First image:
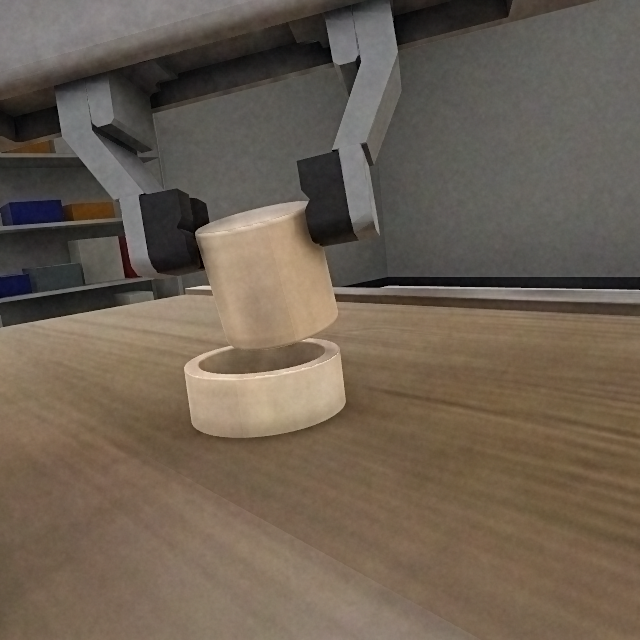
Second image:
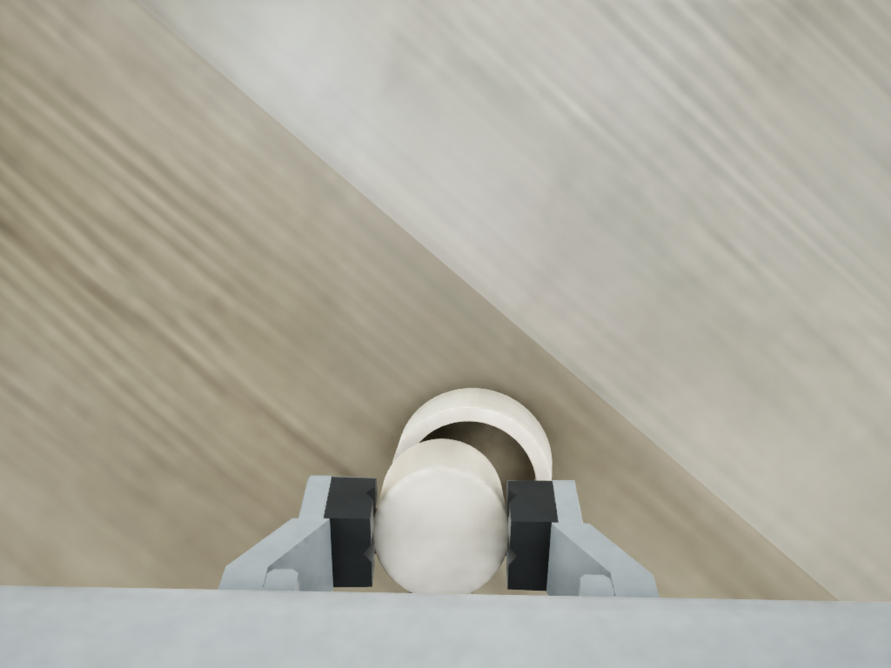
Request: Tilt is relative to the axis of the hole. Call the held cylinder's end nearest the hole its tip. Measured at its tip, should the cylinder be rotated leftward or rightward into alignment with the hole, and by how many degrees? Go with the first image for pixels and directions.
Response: Leftward, 8°
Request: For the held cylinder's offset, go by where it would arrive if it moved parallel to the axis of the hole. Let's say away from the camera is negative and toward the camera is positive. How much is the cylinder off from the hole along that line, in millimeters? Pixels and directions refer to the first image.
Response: +1 mm
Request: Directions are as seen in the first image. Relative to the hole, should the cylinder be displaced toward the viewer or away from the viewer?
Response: Away from the viewer
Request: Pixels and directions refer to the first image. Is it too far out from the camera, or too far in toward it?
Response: Too far in toward the camera, 1 mm.
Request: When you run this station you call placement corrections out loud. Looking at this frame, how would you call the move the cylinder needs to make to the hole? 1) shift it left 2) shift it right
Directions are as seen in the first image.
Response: 1
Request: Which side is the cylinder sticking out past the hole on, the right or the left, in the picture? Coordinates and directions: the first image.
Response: right
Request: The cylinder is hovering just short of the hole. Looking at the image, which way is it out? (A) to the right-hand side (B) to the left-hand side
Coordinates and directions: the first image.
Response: A
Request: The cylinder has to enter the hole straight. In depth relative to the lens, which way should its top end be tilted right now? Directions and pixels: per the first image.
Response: Away from the lens
